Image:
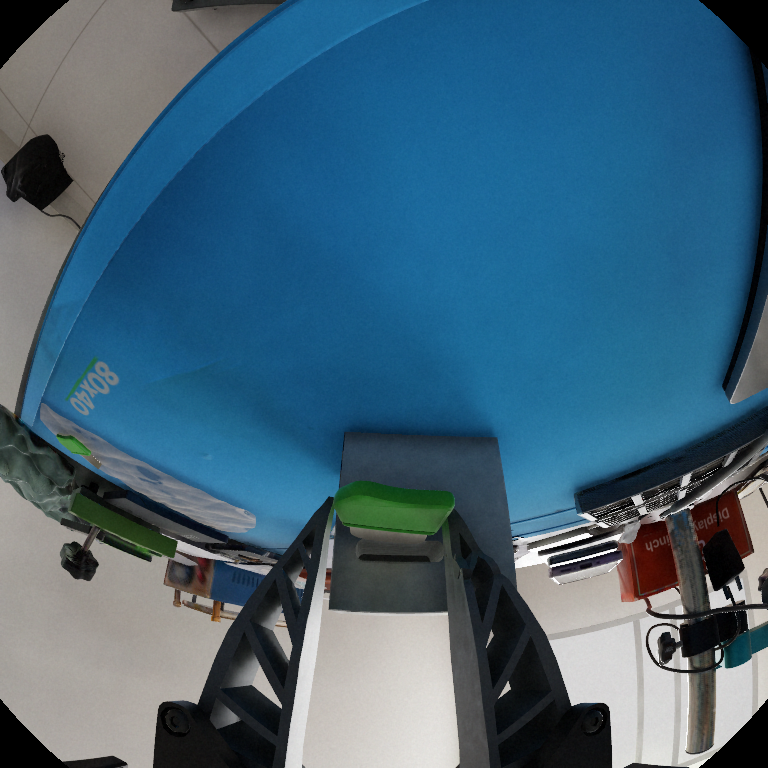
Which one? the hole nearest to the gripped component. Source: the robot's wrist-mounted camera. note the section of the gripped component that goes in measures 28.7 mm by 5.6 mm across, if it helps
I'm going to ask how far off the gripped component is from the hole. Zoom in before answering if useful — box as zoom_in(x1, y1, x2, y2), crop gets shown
zoom_in(280, 410, 480, 610)
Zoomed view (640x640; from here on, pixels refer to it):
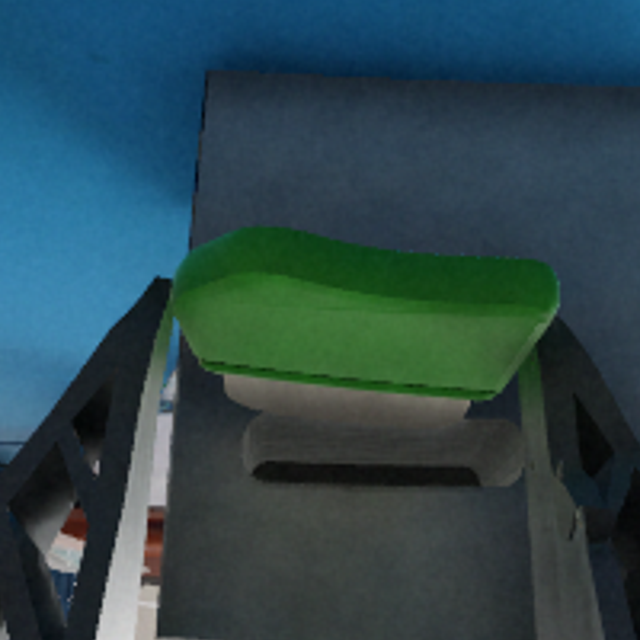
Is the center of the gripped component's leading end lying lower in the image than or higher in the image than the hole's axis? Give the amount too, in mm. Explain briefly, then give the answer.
Leading end at (342, 420), hole at (384, 451)
Gap along the axis ≈ 0.5 mm
Pushed straight in, it lands at (342, 421)
Its miss has a component of 29.6 px up in the image
Scale that way ≈ 8.61 px/mm
Offset = 29.6 / 8.61 = 3.4 mm
Answer: 3.4 mm higher
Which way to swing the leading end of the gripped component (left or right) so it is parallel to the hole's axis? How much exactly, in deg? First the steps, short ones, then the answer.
Leading end at (342, 420)
30 mm back along its center line: (352, 338)
If it were straight, that would be at (362, 341)
The difference has a component of 10.3 px left
At about 11.79 px/mm, that's 10.3 / 11.79 = 0.9 mm
Its tail end leans asin(0.9 / 30) = 2° that way, so its leading end points right
Answer: 2° left
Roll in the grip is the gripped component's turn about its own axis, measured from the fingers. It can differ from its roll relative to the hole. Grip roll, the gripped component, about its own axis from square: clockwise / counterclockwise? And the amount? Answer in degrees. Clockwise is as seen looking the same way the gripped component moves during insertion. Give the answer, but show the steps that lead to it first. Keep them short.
Across its leading end, its midline runs from (251, 409) to (435, 429)
Square in the fingers, that would run from (250, 418) to (435, 421)
So it's rolled about 5° clockwise
Answer: 5° clockwise
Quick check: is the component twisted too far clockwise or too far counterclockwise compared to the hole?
clockwise
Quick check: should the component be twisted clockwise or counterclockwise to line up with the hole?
counterclockwise
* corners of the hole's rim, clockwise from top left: (244, 411), (523, 418), (525, 485), (240, 480)
